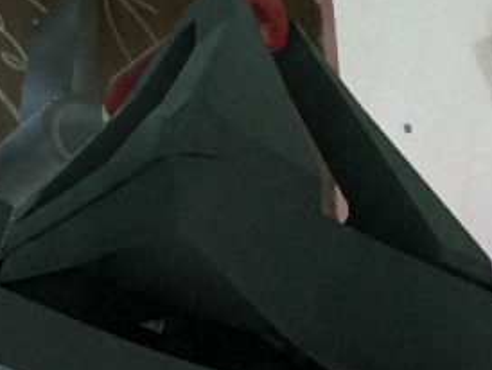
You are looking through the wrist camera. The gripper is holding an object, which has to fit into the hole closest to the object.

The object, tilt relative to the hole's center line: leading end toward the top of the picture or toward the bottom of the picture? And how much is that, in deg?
Up, 1°
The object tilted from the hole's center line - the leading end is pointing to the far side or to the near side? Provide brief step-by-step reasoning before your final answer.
Leading end at (113, 113)
50 mm back along its center line: (222, 39)
If it were straight, that would be at (224, 32)
The difference has a component of 5.9 px to the near side
At about 2.43 px/mm, that's 5.9 / 2.43 = 2.4 mm
Its tail end leans asin(2.4 / 50) = 3° that way, so its leading end points to the far side
Answer: Far side
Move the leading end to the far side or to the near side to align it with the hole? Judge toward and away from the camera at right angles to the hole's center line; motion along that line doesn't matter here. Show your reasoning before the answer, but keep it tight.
Leading end at (113, 113), hole at (84, 135)
Gap along the axis ≈ 22.1 mm
Pushed straight in, it lands at (76, 140)
Its miss has a component of 9.0 px to the near side
Scale that way ≈ 2.42 px/mm
Offset = 9.0 / 2.42 = 3.7 mm
Answer: Far side
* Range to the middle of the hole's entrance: 20.5 cm
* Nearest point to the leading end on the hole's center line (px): (121, 109)
